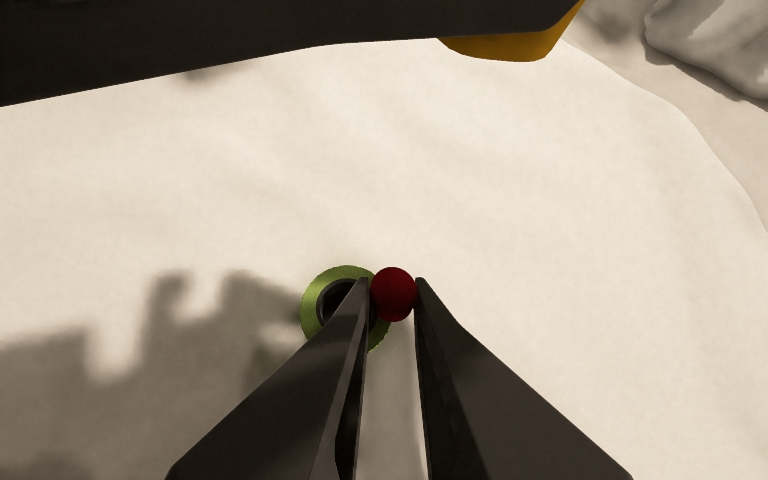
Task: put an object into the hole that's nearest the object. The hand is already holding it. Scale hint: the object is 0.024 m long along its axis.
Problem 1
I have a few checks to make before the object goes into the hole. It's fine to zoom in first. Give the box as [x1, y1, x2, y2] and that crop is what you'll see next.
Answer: [270, 210, 490, 430]
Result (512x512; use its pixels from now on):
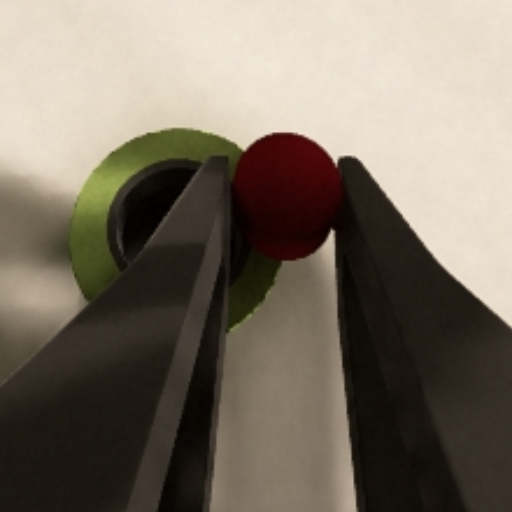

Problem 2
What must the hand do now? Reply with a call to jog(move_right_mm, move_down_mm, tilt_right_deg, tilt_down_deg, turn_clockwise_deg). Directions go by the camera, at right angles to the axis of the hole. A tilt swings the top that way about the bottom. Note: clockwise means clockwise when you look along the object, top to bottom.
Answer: jog(-17.1, 3.8, 2, -4, 0)
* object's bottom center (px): (282, 206)
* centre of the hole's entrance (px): (179, 230)
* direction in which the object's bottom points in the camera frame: [-0.08, 0.30, 0.95]

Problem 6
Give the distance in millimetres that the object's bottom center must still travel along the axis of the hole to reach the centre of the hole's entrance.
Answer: Can't tell exactly from nearly end-on: about 0 to 14 mm. A look from the side would settle it.
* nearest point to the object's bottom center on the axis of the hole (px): (179, 227)
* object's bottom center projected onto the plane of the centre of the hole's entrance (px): (279, 210)
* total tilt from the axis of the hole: 5°
